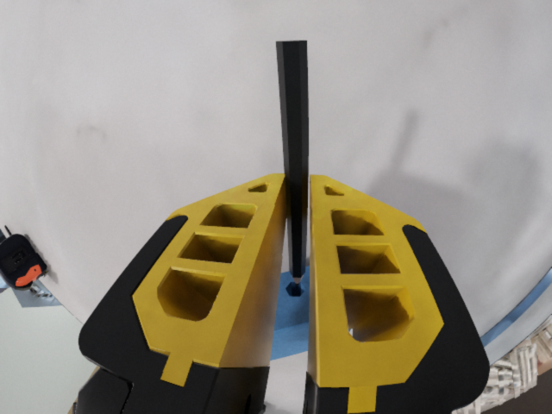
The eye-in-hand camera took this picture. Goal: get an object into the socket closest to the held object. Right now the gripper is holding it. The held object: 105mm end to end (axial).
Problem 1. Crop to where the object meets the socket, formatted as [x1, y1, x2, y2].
[240, 250, 340, 350]
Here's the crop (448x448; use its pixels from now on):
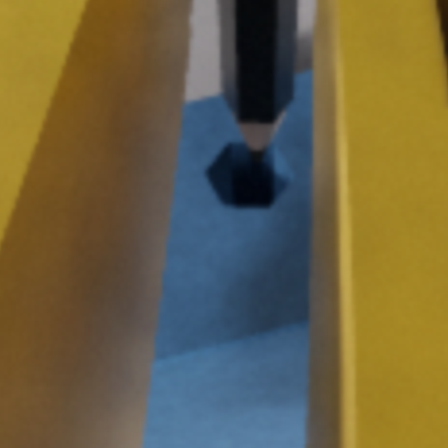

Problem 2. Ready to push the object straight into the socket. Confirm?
Not yet. Tilt the object's back end 2.5° to the far side, pivoting on its leading end. Shift the object 1.0 mm left. Then push it straight in.
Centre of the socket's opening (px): (249, 174)
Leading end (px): (257, 159)
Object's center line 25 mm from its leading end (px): (257, 27)
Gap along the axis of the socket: 2.4 mm
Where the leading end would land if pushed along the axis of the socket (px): (257, 170)
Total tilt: 2.6°
